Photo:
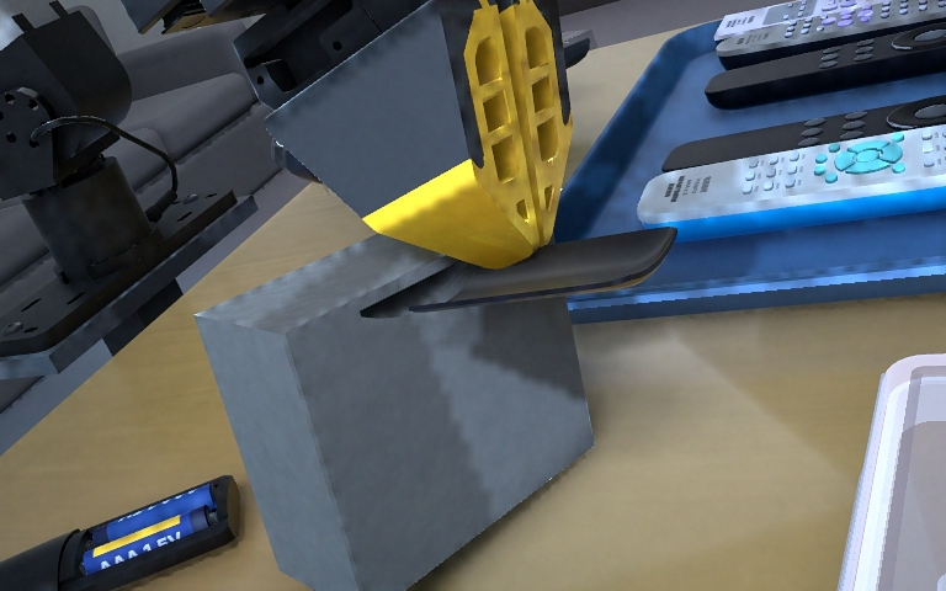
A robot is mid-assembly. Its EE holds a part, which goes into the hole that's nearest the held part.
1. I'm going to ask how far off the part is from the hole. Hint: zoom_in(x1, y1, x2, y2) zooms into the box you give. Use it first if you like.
zoom_in(330, 10, 800, 480)
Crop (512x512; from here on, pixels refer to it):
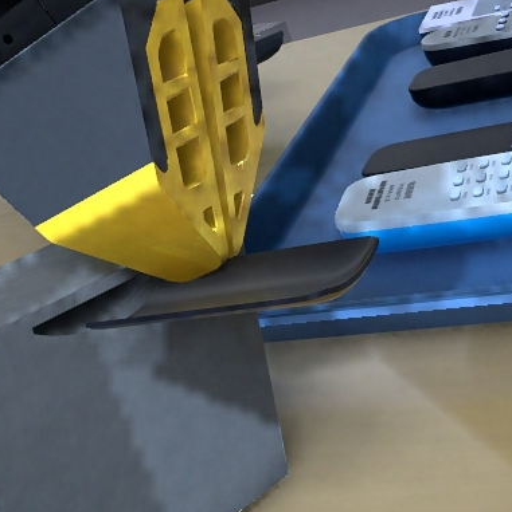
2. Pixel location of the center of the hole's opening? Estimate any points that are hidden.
(96, 311)
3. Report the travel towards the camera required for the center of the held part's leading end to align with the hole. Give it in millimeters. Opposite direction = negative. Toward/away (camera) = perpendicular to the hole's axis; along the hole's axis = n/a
5.2
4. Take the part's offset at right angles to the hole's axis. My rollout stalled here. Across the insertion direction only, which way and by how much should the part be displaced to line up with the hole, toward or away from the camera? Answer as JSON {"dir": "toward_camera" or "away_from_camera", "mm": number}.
{"dir": "toward_camera", "mm": 5.2}
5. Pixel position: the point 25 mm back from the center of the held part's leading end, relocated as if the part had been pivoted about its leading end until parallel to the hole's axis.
(208, 316)
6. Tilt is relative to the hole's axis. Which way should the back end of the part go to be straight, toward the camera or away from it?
Toward the camera, by 11°.
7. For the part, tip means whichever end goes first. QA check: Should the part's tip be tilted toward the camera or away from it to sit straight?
The tip should be tilted 11° away from the camera.
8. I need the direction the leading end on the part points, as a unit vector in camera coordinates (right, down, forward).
[-0.82, 0.11, 0.56]
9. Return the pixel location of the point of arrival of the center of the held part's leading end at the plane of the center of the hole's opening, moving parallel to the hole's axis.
(114, 303)
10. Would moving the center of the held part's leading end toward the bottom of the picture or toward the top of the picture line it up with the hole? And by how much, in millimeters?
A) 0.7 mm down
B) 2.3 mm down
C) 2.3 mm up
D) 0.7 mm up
B
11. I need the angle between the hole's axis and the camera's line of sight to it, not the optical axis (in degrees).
41
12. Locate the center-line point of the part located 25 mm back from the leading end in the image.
(223, 292)
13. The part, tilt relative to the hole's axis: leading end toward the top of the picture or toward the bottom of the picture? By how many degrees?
13° down
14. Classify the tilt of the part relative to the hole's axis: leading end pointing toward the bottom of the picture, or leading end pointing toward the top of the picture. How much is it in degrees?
13° down
